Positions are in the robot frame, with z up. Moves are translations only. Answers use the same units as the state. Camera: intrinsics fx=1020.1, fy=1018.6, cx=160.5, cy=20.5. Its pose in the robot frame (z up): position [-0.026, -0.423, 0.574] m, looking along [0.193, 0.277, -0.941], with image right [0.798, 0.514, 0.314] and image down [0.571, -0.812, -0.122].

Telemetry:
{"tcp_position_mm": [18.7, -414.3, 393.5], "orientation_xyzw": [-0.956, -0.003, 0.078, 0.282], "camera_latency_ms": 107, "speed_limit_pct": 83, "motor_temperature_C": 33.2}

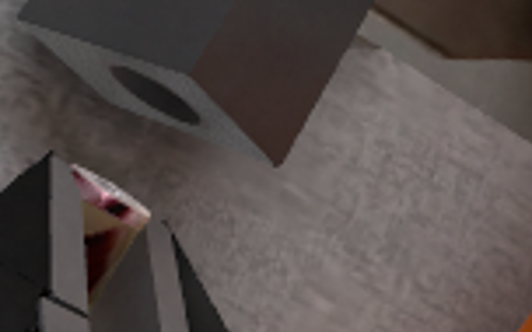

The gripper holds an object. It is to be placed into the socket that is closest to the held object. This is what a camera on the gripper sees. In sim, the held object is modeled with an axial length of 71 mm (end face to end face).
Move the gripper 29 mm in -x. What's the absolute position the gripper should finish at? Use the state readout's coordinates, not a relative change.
[-10.3, -414.3, 393.5]
